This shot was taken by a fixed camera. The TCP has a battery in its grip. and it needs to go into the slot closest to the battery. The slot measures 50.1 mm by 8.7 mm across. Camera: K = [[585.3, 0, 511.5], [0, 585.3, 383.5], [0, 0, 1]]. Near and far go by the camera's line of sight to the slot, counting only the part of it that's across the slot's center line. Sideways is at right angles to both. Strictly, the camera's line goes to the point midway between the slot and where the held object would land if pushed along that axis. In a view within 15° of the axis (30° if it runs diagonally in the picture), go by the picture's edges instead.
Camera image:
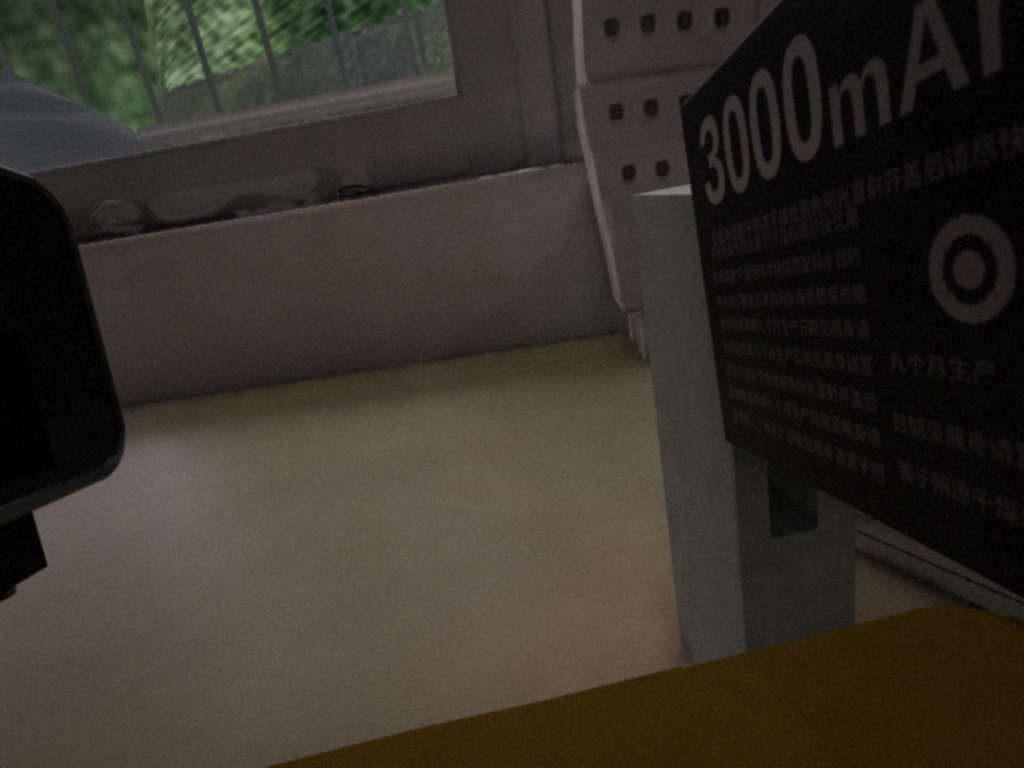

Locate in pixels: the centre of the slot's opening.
(790, 404)
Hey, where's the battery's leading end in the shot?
(723, 276)
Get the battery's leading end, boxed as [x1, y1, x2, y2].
[677, 98, 765, 442]
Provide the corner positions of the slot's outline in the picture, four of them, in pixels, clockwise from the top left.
(757, 257), (813, 246), (817, 529), (770, 538)
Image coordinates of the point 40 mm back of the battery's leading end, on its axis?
(939, 241)
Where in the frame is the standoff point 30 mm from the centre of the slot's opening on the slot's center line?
(928, 491)
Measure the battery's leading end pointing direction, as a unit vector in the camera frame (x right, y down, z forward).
[-0.04, -0.12, 0.99]
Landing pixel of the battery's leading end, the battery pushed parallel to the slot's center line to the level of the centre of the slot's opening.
(706, 271)
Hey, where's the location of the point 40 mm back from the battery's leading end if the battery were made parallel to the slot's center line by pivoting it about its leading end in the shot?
(944, 343)
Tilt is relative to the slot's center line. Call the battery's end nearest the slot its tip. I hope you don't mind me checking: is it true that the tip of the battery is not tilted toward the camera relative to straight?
Yes
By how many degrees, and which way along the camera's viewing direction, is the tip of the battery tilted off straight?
7° away from the camera
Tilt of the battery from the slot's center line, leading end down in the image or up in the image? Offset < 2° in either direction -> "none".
down
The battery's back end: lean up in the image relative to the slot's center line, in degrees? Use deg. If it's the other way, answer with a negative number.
+9
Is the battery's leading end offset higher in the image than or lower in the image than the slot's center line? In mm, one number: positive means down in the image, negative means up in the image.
-12.6
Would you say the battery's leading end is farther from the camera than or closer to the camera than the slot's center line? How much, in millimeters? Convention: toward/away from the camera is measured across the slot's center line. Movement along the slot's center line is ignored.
closer, 24.4 mm
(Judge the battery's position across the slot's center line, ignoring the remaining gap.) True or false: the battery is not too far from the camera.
True
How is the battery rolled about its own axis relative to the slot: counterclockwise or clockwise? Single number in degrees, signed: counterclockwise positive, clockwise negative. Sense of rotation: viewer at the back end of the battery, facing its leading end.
-1
